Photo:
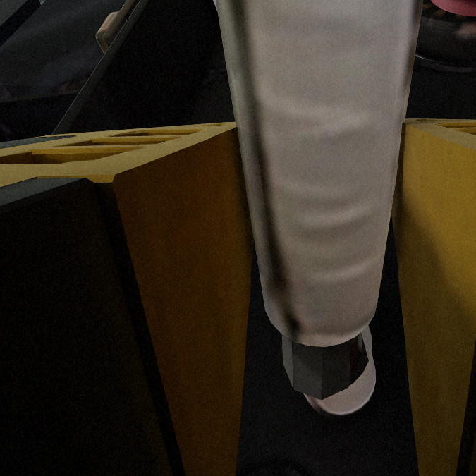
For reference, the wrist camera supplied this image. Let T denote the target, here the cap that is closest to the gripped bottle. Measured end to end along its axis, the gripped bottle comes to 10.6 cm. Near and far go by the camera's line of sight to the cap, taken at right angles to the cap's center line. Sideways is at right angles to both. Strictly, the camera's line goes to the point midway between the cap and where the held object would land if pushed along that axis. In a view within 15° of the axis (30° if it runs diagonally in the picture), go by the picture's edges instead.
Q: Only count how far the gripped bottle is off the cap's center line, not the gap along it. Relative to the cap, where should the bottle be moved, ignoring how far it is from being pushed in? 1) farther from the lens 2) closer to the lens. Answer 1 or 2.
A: 1
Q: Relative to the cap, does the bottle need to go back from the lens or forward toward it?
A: Back from the lens, 6.5 mm.
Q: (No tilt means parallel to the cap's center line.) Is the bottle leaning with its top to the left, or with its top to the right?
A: Top to the right
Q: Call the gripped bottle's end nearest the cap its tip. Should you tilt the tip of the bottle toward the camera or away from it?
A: away
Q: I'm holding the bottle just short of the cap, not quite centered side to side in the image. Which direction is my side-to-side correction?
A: Rightward.
